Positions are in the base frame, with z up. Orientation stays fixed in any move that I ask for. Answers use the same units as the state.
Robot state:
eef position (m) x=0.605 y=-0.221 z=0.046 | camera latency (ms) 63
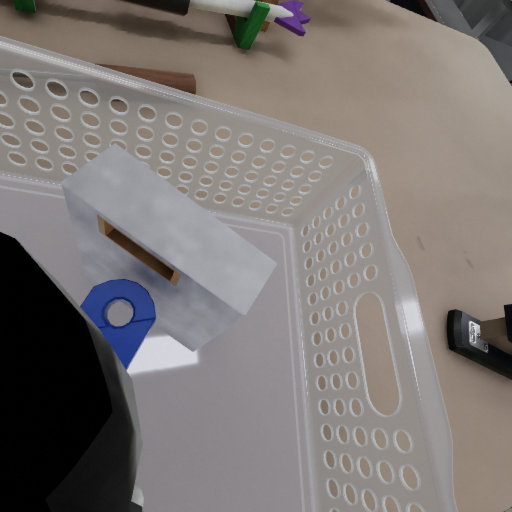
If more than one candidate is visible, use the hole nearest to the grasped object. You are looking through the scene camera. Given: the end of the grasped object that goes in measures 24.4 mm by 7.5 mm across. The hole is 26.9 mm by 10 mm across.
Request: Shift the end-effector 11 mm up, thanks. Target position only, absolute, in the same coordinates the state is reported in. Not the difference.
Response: x=0.605 y=-0.221 z=0.057
